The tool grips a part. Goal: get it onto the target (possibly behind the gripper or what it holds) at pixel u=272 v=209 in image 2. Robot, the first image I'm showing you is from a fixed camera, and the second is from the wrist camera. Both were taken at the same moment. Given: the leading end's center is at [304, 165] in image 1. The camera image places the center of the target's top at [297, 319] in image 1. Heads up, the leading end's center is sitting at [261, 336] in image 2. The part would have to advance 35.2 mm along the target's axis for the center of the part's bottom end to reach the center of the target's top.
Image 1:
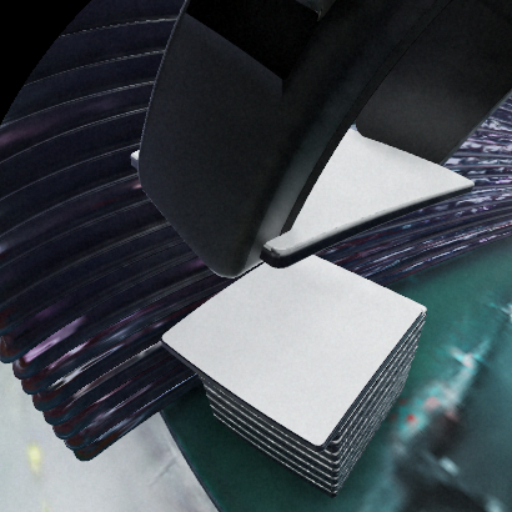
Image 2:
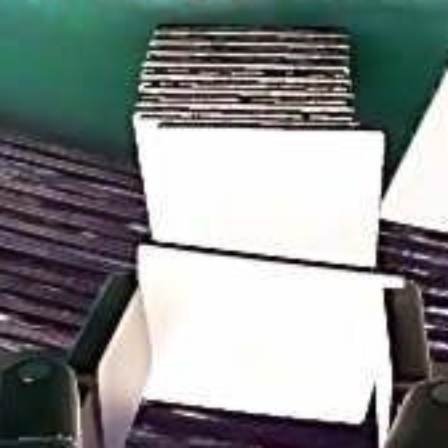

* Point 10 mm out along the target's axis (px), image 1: [298, 283]
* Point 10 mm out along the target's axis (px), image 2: [269, 241]
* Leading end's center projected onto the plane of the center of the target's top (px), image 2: [274, 213]
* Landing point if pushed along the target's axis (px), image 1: [292, 318]
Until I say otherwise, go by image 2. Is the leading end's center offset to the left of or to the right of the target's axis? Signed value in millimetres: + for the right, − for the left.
0
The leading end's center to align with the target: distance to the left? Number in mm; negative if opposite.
0
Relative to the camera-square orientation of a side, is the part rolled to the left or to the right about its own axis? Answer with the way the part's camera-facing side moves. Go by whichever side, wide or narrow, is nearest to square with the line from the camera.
Right
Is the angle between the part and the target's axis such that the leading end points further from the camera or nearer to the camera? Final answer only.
Further
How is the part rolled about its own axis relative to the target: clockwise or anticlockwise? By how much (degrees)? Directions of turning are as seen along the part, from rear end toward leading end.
8° clockwise
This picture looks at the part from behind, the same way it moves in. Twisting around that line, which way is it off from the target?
Clockwise.
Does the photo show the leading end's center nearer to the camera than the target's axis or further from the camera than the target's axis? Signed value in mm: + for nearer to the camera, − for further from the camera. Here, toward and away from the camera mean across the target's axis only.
-1
